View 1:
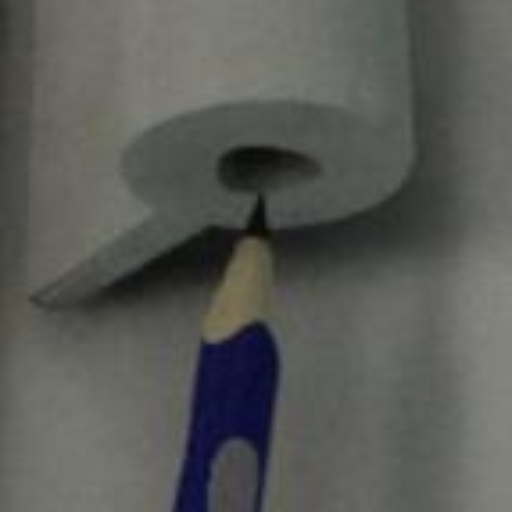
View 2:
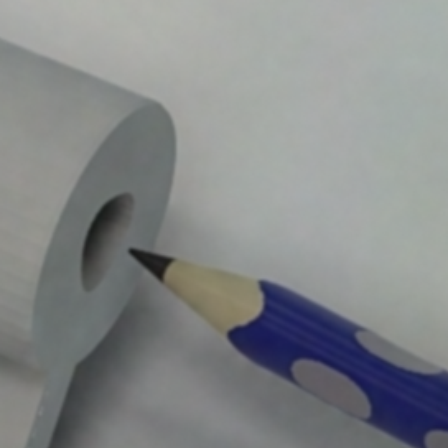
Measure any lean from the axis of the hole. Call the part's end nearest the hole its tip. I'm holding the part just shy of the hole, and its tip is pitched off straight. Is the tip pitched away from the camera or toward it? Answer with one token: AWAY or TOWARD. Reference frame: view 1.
AWAY
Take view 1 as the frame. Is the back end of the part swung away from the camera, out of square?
No
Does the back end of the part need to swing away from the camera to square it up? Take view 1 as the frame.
Yes
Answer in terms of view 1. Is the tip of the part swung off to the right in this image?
Yes.
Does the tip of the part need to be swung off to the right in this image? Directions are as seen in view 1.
No.
